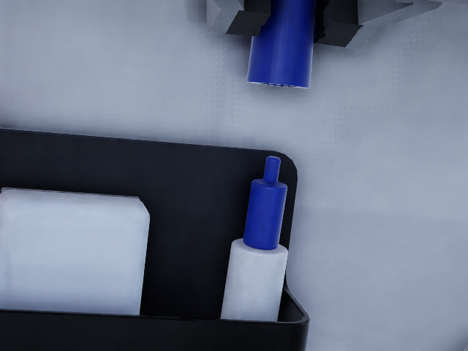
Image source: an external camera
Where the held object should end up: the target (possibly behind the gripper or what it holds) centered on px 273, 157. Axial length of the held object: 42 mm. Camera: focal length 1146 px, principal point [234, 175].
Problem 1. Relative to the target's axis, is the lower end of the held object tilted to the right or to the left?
right
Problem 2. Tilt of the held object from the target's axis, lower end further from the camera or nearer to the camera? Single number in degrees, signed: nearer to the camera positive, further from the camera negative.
8
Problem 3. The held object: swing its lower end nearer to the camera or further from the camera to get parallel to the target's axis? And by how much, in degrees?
further, 8°
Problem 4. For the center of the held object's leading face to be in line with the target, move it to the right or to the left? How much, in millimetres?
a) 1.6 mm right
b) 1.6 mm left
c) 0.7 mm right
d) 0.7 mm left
a
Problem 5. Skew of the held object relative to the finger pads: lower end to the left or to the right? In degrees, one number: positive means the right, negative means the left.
0
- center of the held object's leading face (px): [278, 85]
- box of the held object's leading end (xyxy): [246, 81, 309, 88]
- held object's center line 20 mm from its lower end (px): [284, 18]
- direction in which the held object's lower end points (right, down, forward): [-0.10, 0.99, 0.05]
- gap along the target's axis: 21.8 mm
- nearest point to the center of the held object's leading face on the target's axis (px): [283, 85]
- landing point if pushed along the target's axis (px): [268, 156]
